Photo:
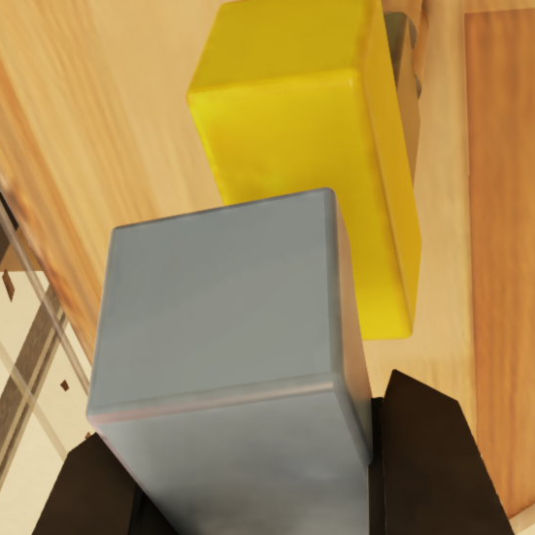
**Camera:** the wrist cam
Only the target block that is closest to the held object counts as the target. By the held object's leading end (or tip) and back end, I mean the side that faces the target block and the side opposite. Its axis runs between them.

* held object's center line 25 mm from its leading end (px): (278, 492)
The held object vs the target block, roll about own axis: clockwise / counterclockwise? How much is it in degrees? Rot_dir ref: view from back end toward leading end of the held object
counterclockwise, 1 degree
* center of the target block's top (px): (309, 232)
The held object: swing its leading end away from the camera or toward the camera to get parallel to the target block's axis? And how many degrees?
away, 3 degrees
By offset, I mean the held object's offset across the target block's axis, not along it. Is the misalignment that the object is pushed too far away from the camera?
No
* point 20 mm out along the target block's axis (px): (292, 315)
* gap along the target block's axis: 32.7 mm
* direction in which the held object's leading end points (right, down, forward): [0.00, -0.82, 0.57]
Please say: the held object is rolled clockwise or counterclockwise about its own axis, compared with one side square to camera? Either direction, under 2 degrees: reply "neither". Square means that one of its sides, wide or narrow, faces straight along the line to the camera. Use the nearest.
counterclockwise
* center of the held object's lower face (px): (279, 342)
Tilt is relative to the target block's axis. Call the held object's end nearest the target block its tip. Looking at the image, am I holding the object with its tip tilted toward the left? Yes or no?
Yes
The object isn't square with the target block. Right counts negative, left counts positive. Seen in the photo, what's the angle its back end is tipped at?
-10°
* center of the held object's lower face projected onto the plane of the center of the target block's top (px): (309, 198)
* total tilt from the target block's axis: 10 degrees
